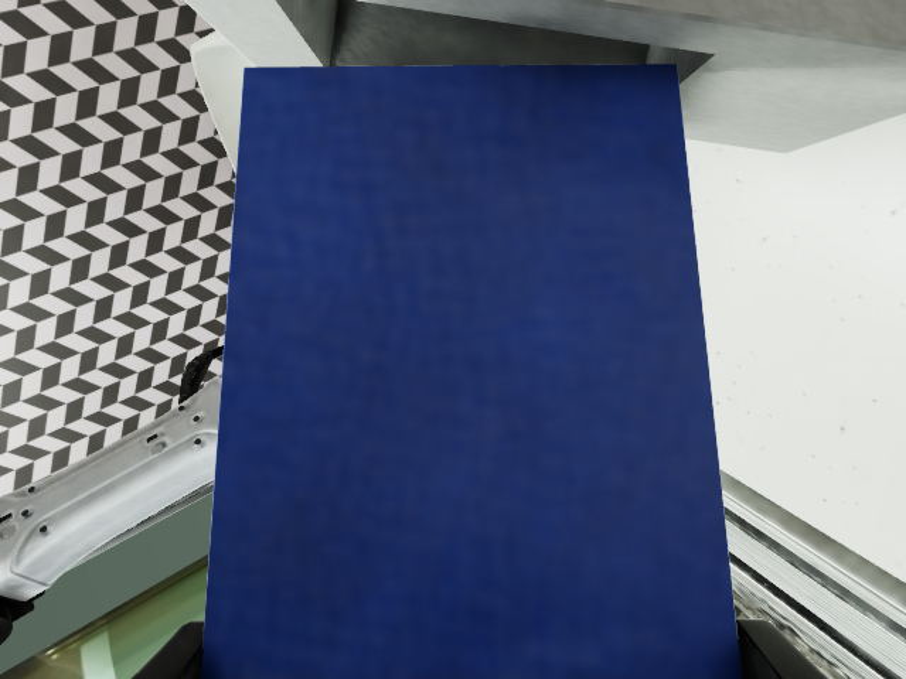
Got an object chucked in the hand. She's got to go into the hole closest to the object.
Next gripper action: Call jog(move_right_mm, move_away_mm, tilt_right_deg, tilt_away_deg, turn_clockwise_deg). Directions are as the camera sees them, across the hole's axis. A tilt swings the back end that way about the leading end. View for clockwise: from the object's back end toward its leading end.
jog(3.3, 0.1, -9, 20, 0)
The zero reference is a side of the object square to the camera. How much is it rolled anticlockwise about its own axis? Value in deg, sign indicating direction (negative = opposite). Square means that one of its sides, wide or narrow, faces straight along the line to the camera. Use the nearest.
-1
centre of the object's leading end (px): (459,137)
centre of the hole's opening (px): (485,66)
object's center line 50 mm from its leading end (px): (462,376)
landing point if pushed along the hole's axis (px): (469,63)
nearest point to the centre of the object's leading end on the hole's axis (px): (474,140)
